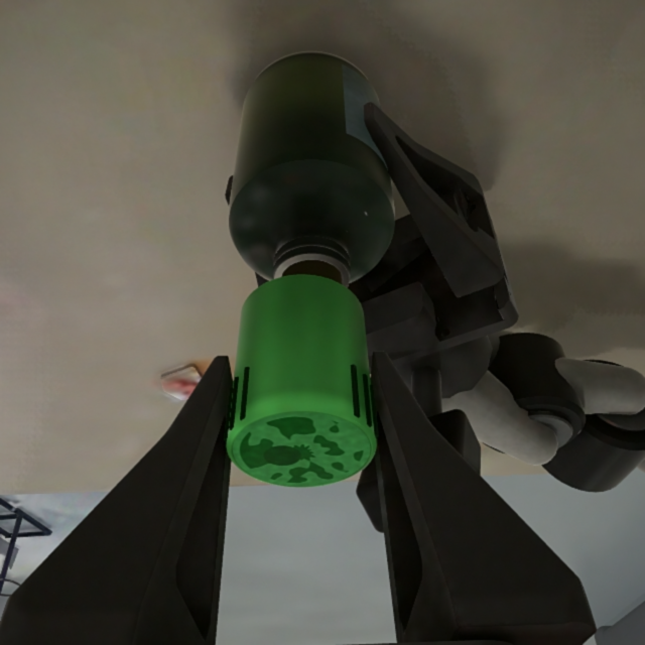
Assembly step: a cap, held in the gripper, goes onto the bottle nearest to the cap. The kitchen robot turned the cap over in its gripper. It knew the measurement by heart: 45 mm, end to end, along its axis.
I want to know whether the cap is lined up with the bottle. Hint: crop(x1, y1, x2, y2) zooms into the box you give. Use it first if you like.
crop(80, 130, 480, 530)
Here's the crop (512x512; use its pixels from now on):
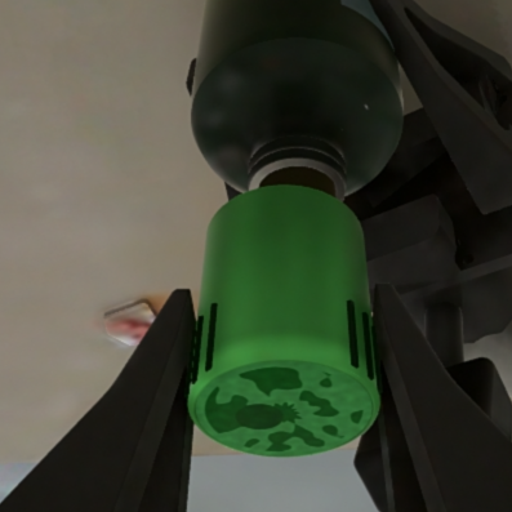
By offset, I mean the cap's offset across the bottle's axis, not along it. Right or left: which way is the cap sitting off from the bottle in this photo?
left
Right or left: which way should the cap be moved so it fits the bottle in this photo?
right
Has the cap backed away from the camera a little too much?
No
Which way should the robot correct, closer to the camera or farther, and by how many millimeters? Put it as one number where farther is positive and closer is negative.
+8.8 mm
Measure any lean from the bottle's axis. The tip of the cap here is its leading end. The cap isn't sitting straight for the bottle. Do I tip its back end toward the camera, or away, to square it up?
Away
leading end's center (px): [285, 243]
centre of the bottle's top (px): [297, 195]
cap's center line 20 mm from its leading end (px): [284, 309]
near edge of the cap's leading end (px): [284, 183]
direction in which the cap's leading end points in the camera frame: [-0.02, -0.72, 0.70]
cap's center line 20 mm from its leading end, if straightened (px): [284, 314]
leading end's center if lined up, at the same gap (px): [297, 266]
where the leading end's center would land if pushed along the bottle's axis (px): [286, 171]
